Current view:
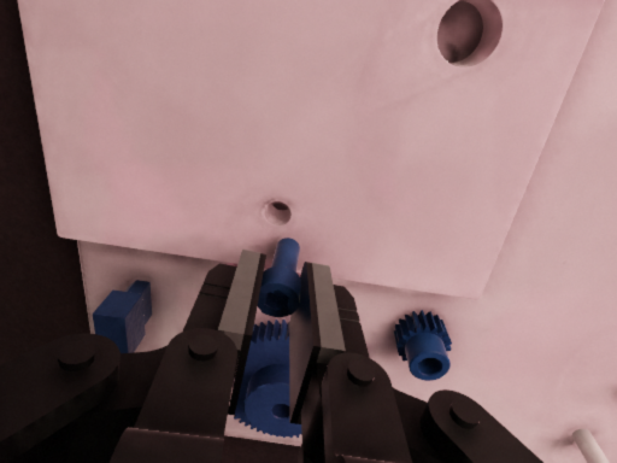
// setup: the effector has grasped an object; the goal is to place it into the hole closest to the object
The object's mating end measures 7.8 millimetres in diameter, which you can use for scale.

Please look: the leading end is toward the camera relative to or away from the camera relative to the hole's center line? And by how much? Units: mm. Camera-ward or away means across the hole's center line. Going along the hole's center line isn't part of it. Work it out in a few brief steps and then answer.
Leading end at (288, 247), hole at (277, 214)
Gap along the axis ≈ 3.3 mm
Pushed straight in, it lands at (289, 242)
Its miss has a component of 24.5 px away from the camera
Scale that way ≈ 2.7 px/mm
Offset = 24.5 / 2.7 = 9.1 mm
=> 9.1 mm away
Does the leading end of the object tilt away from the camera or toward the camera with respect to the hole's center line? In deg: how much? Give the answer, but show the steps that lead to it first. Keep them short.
Leading end at (288, 247)
20 mm back along its center line: (280, 285)
If it were straight, that would be at (281, 281)
The difference has a component of 4.0 px away from the camera
At about 2.92 px/mm, that's 4.0 / 2.92 = 1.4 mm
Its back end leans asin(1.4 / 20) = 4° that way, so its leading end points toward the camera
=> 4° toward
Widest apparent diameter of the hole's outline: 26 px
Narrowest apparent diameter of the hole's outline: 23 px
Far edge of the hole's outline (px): (274, 225)
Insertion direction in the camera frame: [0.06, -0.45, 0.89]
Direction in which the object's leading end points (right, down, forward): [0.07, -0.51, 0.86]
